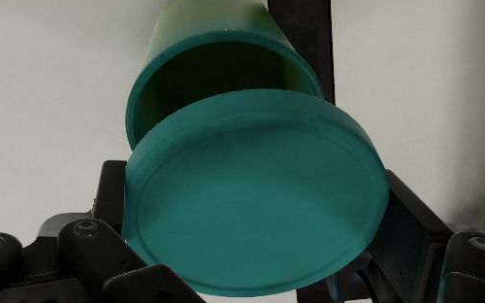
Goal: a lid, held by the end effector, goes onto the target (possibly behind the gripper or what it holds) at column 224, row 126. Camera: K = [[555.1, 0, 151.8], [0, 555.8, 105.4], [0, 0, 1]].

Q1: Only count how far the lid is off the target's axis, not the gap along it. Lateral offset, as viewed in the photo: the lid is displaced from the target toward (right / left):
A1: Right
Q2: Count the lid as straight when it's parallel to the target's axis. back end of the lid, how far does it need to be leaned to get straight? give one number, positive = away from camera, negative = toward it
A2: -6°
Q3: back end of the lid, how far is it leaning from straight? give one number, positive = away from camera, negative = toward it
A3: +6°
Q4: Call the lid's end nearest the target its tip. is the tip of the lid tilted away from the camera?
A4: no
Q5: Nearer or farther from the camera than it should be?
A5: farther
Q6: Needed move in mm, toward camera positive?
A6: 2.5 mm
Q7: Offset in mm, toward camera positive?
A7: -2.5 mm
